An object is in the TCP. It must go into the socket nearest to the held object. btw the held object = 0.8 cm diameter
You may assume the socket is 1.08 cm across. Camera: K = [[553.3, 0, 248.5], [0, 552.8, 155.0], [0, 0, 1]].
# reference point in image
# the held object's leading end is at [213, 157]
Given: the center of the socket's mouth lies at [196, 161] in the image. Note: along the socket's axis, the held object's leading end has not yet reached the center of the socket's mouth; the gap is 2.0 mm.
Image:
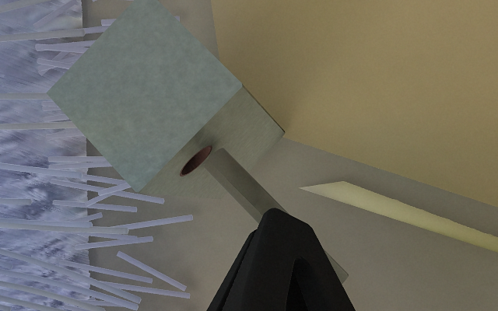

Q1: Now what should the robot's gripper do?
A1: Move the object 4 mm left and 3 mm towards the camera. Then push it straight in.
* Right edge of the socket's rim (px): [210, 147]
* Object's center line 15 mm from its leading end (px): [249, 194]
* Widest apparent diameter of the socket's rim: 39 px
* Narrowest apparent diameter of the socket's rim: 10 px
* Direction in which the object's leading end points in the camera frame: [-0.70, -0.70, 0.18]
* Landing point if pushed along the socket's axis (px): [208, 152]
